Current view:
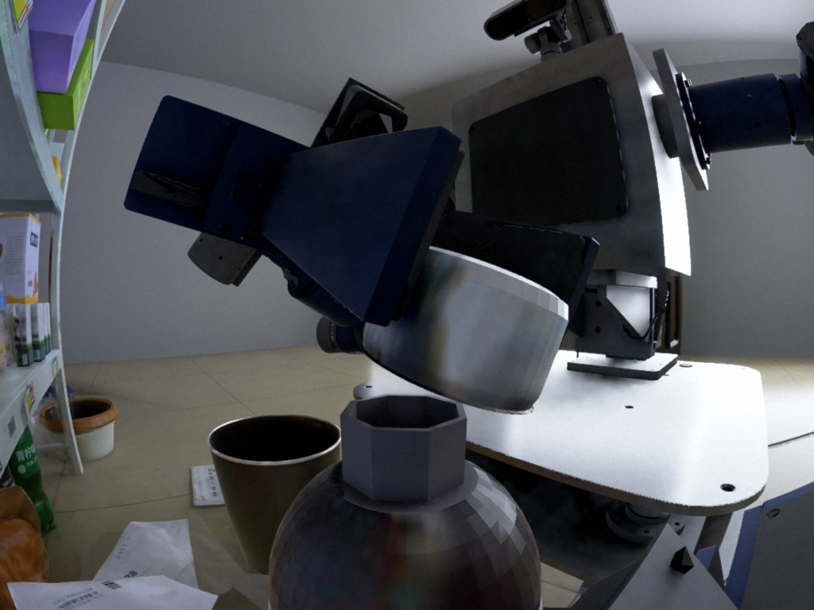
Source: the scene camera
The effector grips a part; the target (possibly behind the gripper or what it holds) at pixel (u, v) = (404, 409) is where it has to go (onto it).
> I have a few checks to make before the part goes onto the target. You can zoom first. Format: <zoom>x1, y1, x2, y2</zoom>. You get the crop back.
<zoom>350, 220, 720, 590</zoom>
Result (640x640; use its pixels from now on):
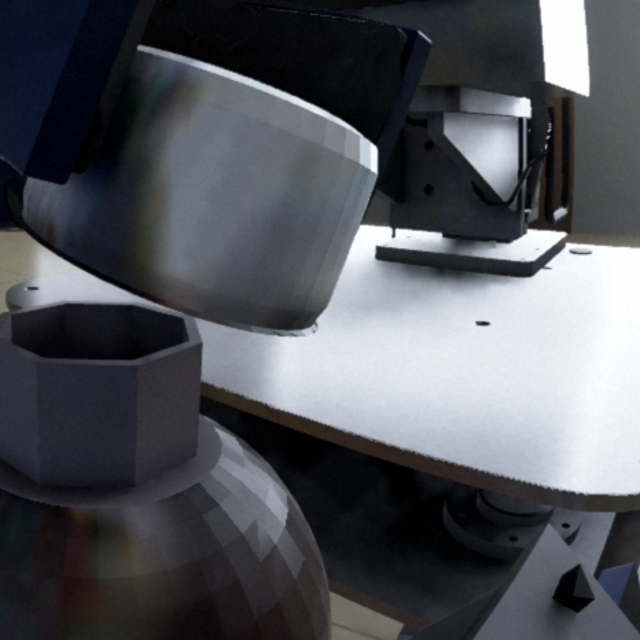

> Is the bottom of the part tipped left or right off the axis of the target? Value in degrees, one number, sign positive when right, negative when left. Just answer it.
-20

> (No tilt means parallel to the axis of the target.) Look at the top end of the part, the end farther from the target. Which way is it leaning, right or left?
Right

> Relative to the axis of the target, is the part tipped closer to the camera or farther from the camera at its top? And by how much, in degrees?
closer, 1°

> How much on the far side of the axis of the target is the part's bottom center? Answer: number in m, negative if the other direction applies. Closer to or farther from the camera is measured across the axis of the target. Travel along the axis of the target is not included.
-0.011

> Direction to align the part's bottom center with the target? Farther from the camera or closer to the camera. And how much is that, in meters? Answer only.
farther, 0.011 m

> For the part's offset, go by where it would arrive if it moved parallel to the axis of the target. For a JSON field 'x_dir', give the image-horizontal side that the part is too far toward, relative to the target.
right

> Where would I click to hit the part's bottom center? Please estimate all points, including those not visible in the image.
(169, 266)

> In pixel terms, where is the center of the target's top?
(95, 326)

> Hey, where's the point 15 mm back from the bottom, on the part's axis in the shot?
(222, 124)

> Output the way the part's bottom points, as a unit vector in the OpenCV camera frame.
[-0.34, 0.94, 0.05]

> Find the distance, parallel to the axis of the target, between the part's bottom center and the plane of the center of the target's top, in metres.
0.010 m

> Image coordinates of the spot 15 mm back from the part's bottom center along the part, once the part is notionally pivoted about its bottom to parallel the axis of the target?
(169, 114)

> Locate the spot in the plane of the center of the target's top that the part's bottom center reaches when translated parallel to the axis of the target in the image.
(167, 358)
